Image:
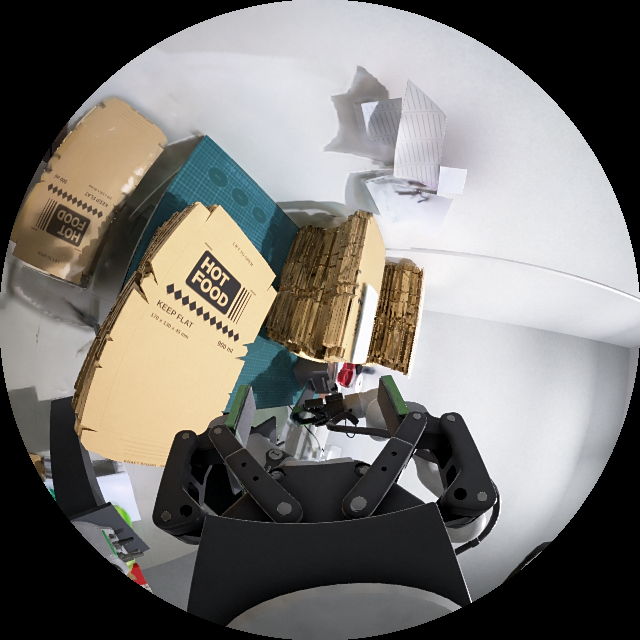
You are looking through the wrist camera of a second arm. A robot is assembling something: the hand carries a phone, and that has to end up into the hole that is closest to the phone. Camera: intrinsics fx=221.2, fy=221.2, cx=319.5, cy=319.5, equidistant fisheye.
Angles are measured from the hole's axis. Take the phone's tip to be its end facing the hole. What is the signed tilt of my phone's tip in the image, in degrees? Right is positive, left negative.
13°

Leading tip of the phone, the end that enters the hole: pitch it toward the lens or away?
Away

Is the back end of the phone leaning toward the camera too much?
No

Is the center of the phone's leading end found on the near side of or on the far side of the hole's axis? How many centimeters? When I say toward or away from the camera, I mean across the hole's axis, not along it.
Unclear from this view: probably between 0.70 cm to the near side and 2.10 cm to the far side. A closer look or another angle would help.

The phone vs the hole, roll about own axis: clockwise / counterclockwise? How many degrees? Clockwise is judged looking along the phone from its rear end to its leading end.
counterclockwise, 2 degrees

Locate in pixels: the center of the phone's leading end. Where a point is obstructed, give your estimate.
(312, 384)

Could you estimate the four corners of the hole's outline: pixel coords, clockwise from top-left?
(309, 377), (312, 377), (317, 390), (314, 390)

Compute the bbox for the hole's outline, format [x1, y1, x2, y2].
[309, 377, 317, 390]

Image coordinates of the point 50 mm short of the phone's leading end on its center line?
(307, 395)

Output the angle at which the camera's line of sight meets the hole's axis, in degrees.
56 degrees

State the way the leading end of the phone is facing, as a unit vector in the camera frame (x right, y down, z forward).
[0.36, -0.63, 0.69]

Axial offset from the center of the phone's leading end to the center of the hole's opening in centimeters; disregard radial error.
Unclear from this far: roughly 0.00 to 6.20 cm. A closer look would help.

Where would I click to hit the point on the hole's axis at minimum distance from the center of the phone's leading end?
(313, 384)

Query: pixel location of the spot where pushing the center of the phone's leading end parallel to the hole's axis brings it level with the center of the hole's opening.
(312, 384)
